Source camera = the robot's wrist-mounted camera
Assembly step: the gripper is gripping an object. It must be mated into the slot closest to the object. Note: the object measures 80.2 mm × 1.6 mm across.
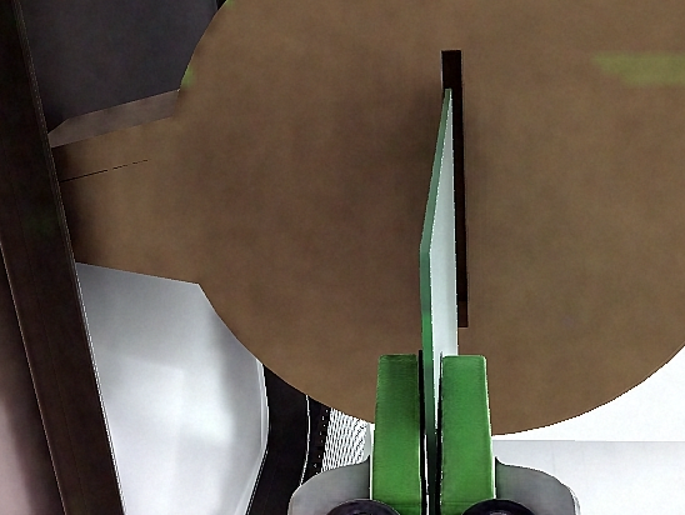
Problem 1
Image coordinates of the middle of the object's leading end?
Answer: (452, 230)
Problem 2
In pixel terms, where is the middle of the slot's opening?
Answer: (454, 197)
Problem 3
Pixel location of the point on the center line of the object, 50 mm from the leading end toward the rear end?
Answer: (446, 304)
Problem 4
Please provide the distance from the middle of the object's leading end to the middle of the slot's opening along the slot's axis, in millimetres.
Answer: 5.6 mm
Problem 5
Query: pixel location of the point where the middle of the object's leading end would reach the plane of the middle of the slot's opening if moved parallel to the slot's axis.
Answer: (452, 222)
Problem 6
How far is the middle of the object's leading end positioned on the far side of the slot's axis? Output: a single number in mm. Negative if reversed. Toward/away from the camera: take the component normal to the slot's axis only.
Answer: 7.5
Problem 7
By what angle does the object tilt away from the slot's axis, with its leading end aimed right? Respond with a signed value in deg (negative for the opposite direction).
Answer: 1
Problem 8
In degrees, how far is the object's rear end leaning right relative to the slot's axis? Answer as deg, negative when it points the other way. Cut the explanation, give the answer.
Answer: -1
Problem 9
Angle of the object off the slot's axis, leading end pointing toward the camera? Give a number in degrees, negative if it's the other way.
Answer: -4
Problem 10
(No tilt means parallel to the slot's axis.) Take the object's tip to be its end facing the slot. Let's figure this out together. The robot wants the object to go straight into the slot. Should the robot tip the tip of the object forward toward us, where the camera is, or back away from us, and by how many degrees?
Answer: Forward toward us, 4 degrees.
